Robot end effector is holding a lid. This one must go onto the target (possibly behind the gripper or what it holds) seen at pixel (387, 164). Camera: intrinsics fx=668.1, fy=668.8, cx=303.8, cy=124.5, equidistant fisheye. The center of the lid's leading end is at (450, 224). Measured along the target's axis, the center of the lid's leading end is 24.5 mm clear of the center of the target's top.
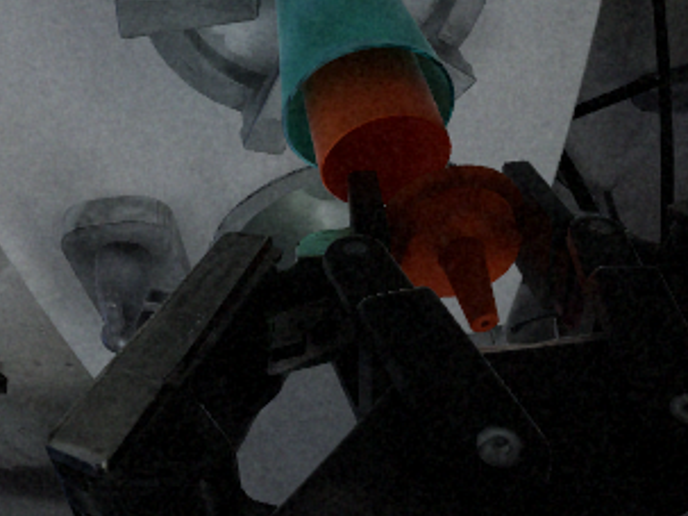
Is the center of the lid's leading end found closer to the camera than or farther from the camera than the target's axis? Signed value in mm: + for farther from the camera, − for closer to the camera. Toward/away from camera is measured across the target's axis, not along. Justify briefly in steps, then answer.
Leading end at (450, 224), target at (387, 164)
Gap along the axis ≈ 24.5 mm
Pushed straight on, it lands at (424, 149)
Its miss has a component of 1.7 px closer to the camera
Scale that way ≈ 2.55 px/mm
Offset = 1.7 / 2.55 = 0.7 mm
Final answer: -0.7
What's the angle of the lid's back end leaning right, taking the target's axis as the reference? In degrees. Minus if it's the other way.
0
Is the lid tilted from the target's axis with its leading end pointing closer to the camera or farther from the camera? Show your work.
If it were straight, the lid would be seen about 56° from end-on
It's seen about 46° from end-on
Its back end leans 56 - 46 = 10° closer to the camera, so its leading end points farther from the camera
Final answer: Farther
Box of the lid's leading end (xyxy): [375, 164, 522, 276]
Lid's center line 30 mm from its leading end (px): (485, 323)
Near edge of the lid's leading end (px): (434, 169)
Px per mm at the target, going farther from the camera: 2.5
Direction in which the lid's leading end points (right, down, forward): [-0.08, -0.57, 0.82]
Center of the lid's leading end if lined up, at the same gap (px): (409, 239)
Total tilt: 9 deg
